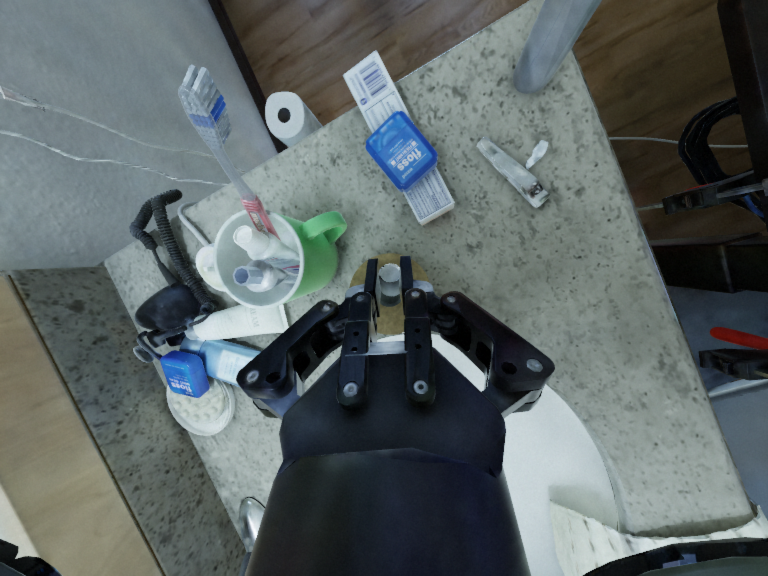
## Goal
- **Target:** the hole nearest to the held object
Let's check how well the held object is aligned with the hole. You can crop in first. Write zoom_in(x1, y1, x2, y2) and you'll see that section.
zoom_in(340, 260, 440, 360)
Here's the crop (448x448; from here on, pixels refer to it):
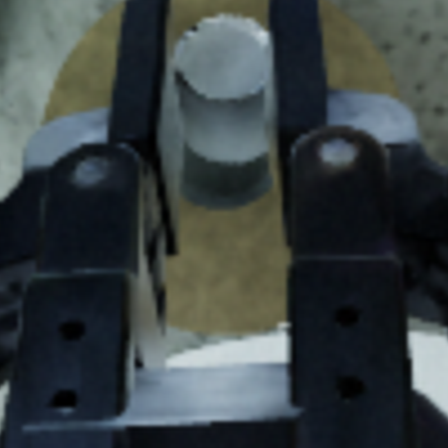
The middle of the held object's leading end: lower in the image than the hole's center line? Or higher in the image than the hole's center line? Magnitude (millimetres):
0 mm
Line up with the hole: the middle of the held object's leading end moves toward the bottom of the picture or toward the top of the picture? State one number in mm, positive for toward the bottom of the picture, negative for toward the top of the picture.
0
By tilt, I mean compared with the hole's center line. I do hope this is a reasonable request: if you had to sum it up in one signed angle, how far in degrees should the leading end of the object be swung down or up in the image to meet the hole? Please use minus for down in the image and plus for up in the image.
+14°
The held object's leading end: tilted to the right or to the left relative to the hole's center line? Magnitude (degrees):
2 degrees right
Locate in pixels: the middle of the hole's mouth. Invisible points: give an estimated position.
(222, 146)
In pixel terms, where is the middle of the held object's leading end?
(232, 113)
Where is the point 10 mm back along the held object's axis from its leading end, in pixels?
(228, 86)
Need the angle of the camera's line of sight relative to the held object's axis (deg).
26
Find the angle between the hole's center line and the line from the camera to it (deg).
10
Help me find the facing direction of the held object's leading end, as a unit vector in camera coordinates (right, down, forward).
[0.10, 0.42, 0.90]
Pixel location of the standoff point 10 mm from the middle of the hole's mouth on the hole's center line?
(219, 136)
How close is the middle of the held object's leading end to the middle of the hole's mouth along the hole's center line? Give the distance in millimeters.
Hard to tell from nearly end-on: about 21 to 44 mm. A look from the side would help.
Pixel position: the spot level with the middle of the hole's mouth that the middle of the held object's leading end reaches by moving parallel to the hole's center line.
(238, 144)
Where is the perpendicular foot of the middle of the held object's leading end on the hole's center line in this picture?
(214, 116)
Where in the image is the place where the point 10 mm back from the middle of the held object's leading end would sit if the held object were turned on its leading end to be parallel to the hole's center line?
(230, 101)
